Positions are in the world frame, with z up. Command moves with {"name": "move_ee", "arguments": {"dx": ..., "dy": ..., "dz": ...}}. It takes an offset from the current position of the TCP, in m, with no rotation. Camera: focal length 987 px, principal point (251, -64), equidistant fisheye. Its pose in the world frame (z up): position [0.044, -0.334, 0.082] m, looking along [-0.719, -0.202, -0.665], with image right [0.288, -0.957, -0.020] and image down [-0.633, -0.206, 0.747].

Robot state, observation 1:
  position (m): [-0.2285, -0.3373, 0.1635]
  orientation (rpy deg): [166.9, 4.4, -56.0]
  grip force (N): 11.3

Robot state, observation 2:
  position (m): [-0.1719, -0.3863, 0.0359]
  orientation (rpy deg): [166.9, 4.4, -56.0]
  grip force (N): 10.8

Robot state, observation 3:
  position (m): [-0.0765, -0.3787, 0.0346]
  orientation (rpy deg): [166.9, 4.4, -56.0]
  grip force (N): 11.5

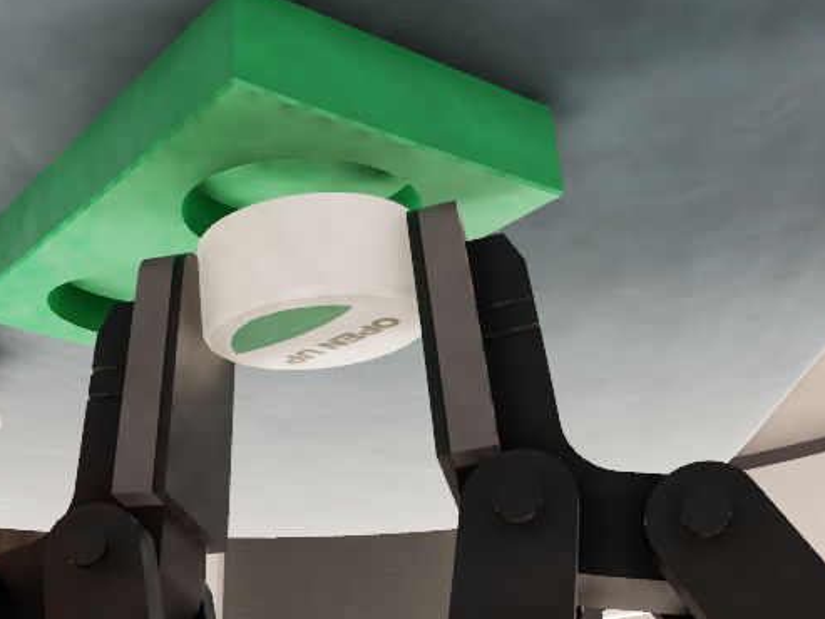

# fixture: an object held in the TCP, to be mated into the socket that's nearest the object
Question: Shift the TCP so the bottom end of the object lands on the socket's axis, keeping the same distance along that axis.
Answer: {"name": "move_ee", "arguments": {"dx": -0.0090, "dy": -0.0020, "dz": 0.0000}}
